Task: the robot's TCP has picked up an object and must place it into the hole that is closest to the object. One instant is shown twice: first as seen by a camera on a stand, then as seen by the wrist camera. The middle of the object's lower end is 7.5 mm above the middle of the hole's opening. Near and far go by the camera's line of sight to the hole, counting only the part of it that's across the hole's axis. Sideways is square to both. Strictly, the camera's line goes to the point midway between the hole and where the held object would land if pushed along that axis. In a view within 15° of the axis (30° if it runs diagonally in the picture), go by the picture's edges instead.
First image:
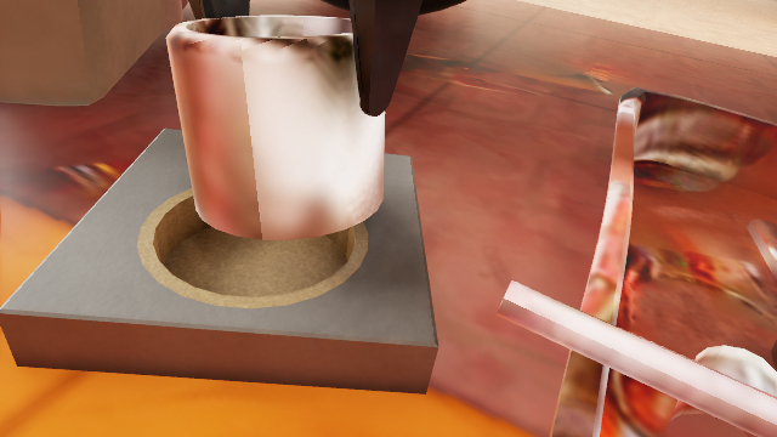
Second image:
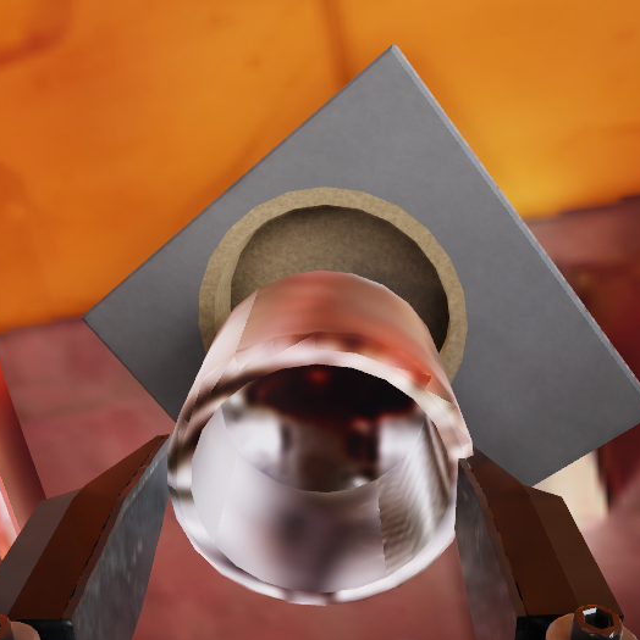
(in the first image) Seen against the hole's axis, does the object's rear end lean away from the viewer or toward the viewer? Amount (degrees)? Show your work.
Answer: If it were straight, the object would be seen about 59° from end-on
It's seen about 66° from end-on
Its rear end leans 66 - 59 = 7° away from the viewer, so its leading end points toward the viewer
Answer: Away, 7°
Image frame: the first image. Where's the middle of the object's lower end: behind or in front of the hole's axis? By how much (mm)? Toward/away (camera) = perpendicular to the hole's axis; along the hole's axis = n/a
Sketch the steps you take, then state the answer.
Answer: The first image: leading end at (292, 194), hole at (259, 230)
The second image: leading end at (324, 386), hole at (329, 325)
Let g be the gap along the axis, d the offset away from the first image's camera, and s the offset to the right in the first image
s ≈ 9.0 mm
In the first image it looks 10.4 mm out along the axis: 0.82 g + 0.57 d - 0.02 s = 10.4
In the second image it looks 5.0 mm across the axis (right is positive): 0.96 d - 0.28 s = 5.0
Solving: g = 7.5 mm, d = 7.8 mm
Answer: Behind, 7.8 mm
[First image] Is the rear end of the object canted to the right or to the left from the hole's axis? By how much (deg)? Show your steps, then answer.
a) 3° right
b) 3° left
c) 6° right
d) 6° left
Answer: Leading end at (292, 194)
30 mm back along its center line: (284, 90)
If it were straight, that would be at (296, 94)
The difference has a component of 11.4 px to the left
At about 3.94 px/mm, that's 11.4 / 3.94 = 2.9 mm
Its rear end leans asin(2.9 / 30) = 6° that way, so its leading end points to the right
Answer: d
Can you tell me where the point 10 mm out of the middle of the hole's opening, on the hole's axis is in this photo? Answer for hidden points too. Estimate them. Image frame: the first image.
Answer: (259, 200)
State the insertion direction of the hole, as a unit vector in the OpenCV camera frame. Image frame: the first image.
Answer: [-0.14, 0.83, 0.54]
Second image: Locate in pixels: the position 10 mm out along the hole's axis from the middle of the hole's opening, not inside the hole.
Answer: (323, 339)
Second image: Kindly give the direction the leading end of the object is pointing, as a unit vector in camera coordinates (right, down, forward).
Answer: [-0.02, -0.38, 0.93]
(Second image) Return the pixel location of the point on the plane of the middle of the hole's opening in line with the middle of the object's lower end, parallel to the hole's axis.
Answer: (329, 374)
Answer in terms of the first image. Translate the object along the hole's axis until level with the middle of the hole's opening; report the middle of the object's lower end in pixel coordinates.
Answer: (291, 215)
